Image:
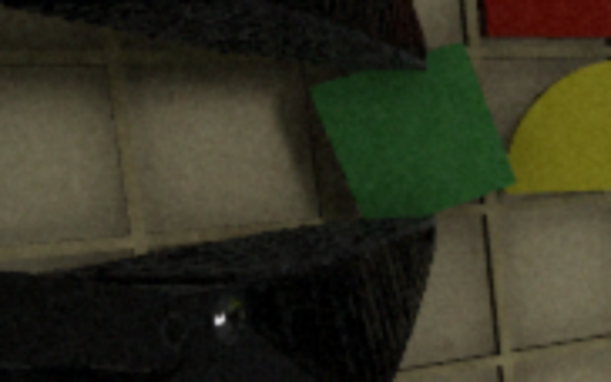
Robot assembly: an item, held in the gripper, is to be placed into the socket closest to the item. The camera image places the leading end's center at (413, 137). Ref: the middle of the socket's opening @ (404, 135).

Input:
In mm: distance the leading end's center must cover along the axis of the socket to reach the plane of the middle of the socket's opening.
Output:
12.8 mm
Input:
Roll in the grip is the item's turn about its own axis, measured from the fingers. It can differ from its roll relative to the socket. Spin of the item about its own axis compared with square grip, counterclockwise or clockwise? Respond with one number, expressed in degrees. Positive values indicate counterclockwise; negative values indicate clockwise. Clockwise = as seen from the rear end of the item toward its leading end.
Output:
18
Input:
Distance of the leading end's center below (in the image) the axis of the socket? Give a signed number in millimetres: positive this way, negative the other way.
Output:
0.9
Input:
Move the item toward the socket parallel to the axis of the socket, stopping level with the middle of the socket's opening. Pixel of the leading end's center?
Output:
(394, 139)
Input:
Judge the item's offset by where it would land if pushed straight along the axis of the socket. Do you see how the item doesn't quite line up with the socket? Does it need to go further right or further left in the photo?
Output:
It needs to go further right.
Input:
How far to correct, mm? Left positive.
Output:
-2.0 mm
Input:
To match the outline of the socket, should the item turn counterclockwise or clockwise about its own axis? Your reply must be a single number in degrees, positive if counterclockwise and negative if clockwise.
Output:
-16
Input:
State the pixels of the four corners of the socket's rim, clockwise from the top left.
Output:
(315, 59), (471, 57), (486, 204), (334, 217)
